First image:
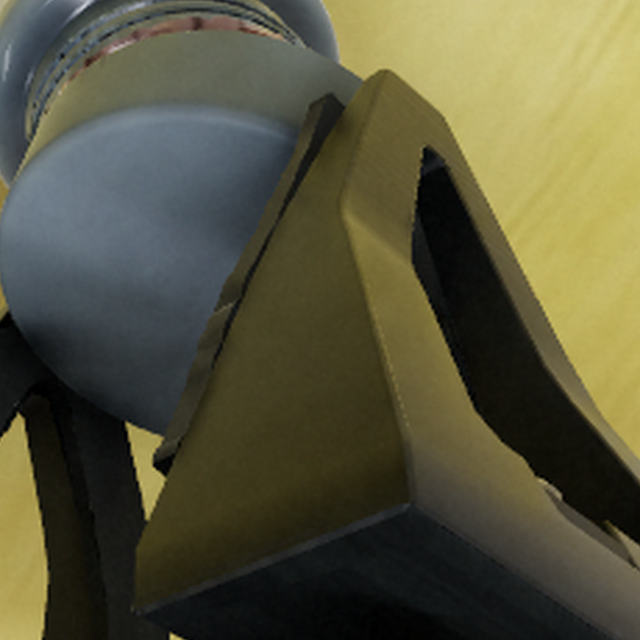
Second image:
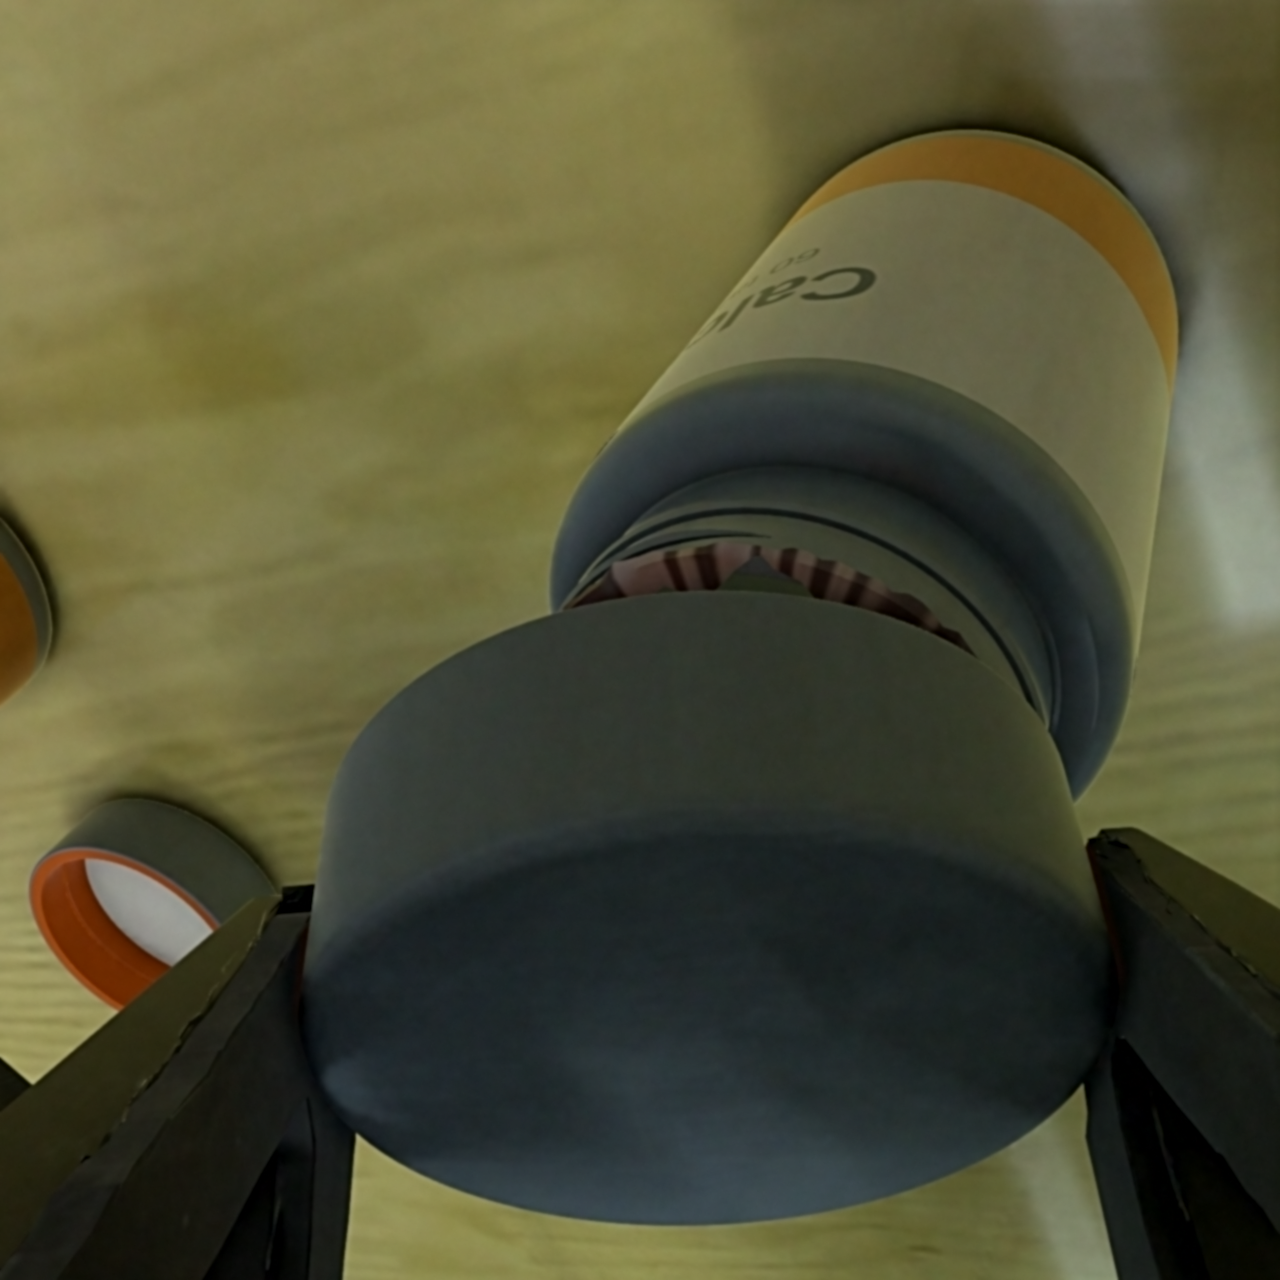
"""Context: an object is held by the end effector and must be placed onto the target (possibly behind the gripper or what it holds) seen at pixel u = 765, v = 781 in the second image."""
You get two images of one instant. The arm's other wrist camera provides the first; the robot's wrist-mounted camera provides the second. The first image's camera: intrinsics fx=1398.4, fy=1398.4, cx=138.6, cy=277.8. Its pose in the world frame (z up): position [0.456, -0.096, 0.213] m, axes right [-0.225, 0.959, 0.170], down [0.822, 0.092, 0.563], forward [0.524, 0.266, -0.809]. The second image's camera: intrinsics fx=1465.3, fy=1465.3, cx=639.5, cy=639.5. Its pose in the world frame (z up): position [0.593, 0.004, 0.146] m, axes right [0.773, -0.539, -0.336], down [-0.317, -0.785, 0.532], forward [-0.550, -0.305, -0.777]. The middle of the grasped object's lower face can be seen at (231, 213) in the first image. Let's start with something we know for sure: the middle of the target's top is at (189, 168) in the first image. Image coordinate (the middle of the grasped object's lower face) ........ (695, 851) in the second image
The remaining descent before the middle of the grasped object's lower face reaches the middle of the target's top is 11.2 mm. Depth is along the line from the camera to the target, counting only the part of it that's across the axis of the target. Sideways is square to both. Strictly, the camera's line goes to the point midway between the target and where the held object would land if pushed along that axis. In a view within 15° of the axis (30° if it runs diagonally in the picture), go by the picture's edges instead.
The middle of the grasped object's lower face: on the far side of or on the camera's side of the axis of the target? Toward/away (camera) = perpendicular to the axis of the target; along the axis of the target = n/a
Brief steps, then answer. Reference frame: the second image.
The second image: leading end at (695, 851), target at (765, 781)
The first image: leading end at (231, 213), target at (189, 168)
Let g be the gap along the axis, d the offset away from the second image's camera, and s the offset to the right in the second image
s ≈ -2.5 mm
In the second image it looks 6.4 mm out along the axis: 0.66 g + 0.75 d + 0.01 s = 6.4
In the first image it looks 7.0 mm out along the axis: 0.54 g - 0.84 d + 0.08 s = 7.0
Solving: g = 11.3 mm, d = -1.3 mm
=> Camera's side
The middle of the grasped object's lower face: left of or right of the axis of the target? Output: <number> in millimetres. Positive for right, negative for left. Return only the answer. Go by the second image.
-2.5
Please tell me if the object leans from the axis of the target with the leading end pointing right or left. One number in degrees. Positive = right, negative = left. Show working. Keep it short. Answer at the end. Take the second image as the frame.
Leading end at (695, 851)
10 mm back along its center line: (703, 977)
If it were straight, that would be at (647, 952)
The difference has a component of 61.6 px right
At about 15.66 px/mm, that's 61.6 / 15.66 = 3.9 mm
Its tail end leans asin(3.9 / 10) = 23° that way, so its leading end points left
=> -23
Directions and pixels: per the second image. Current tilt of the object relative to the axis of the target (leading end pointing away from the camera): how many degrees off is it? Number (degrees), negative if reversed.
-5
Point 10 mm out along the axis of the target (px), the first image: (206, 209)
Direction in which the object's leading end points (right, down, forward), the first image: [0.23, -0.63, 0.74]
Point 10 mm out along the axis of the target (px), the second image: (727, 868)
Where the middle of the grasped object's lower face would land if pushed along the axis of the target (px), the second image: (741, 755)
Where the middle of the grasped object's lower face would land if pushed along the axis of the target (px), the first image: (211, 167)
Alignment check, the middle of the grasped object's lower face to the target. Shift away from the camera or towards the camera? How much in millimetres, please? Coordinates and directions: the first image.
Towards, 1.2 mm
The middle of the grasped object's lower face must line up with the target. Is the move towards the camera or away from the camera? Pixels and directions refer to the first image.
Towards
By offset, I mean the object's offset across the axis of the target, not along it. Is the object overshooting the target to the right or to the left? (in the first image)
right
